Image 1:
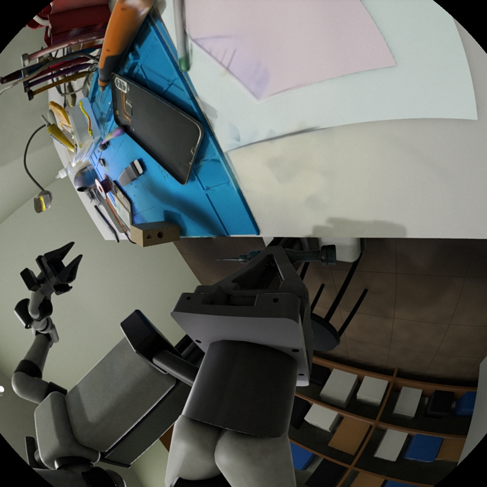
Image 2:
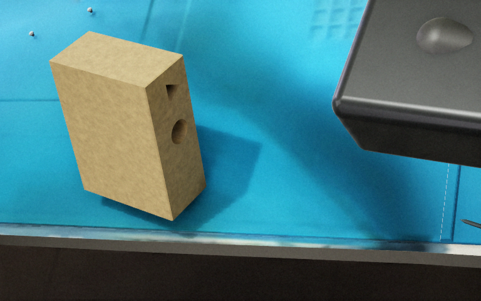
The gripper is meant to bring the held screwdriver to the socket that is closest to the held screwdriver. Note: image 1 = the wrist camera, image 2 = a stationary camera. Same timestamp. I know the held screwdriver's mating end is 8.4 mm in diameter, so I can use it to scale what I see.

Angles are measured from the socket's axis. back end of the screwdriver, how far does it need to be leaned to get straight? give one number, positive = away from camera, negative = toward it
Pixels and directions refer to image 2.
-21°
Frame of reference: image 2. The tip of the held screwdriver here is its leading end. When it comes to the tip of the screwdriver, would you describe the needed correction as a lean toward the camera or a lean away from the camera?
Away
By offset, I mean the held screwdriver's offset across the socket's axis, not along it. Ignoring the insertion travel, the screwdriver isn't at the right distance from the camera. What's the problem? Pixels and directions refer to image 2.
It's too close to the camera.
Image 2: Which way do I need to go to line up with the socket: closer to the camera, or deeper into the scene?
Deeper into the scene.
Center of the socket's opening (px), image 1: (160,234)
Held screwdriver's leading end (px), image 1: (215,259)
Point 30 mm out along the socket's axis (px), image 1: (171,239)
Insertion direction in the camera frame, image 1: [-0.78, -0.23, 0.58]
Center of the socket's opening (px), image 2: (179,131)
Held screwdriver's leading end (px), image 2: (459,219)
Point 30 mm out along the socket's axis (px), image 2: (245,151)
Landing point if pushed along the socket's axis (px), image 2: (175,133)
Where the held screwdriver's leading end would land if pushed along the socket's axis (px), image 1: (160,236)
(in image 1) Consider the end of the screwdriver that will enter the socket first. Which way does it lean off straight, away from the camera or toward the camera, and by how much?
Toward the camera, 8°
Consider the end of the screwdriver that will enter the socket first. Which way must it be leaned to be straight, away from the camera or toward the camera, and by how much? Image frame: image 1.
Away from the camera, 8°
